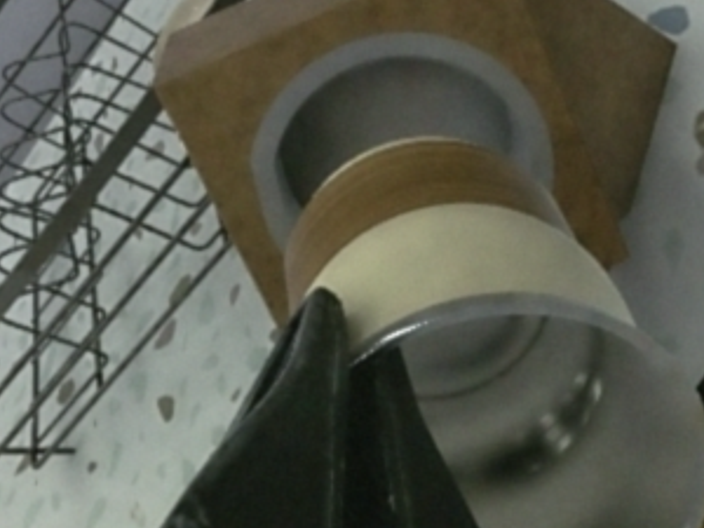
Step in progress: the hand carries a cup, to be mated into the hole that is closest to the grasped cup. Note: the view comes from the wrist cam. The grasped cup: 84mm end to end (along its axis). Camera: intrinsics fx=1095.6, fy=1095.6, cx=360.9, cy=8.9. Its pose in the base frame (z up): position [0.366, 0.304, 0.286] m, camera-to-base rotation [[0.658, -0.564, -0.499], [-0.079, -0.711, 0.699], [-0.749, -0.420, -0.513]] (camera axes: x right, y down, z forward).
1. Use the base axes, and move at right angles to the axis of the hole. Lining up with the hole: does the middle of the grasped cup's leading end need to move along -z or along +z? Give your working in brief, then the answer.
Move right ≈ 0.2 mm, along [0.78, 0.12, -0.61]
Move farther from the camera ≈ -6.7 mm, along [-0.49, -0.50, -0.71]
z: 0.2 × -0.61 + -6.7 × -0.71 = 4.6 mm
Answer: +z

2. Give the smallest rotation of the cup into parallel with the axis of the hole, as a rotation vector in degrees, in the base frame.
[-3, -1, 1]

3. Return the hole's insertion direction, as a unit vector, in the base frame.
[-0.39, 0.86, -0.34]

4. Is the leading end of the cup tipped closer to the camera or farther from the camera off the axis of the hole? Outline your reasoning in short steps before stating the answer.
If it were straight, the cup would be seen about 28° from end-on
It's seen about 31° from end-on
Its back end leans 31 - 28 = 3° farther from the camera, so its leading end points closer to the camera
Answer: closer

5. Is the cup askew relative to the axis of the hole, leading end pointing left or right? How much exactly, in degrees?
left, 1 deg

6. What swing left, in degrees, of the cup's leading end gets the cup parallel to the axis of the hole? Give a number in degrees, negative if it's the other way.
-1

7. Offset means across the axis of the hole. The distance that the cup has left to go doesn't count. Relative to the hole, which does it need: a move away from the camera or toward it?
toward

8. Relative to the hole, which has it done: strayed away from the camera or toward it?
away

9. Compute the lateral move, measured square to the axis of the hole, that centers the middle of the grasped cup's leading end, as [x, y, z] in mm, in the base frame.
[3.4, 3.4, 4.7]
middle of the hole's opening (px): [402, 179]
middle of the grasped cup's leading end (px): [422, 254]
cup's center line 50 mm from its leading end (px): [461, 379]
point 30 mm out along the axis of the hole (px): [415, 228]
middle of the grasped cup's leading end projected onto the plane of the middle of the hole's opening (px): [407, 202]
